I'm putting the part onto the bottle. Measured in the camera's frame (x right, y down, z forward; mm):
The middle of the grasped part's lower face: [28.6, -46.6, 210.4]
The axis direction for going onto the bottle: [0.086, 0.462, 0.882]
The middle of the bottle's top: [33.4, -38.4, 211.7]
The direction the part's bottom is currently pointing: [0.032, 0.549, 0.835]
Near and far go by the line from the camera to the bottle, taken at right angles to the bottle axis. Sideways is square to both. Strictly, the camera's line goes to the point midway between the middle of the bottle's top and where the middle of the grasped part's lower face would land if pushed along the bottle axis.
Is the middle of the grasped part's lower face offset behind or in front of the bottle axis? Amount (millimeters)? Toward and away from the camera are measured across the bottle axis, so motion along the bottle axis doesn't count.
6 mm behind
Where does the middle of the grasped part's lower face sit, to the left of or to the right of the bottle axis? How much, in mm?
5 mm left
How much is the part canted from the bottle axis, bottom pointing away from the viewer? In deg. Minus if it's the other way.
-6
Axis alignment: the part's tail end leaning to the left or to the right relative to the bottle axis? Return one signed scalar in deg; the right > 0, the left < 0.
+2
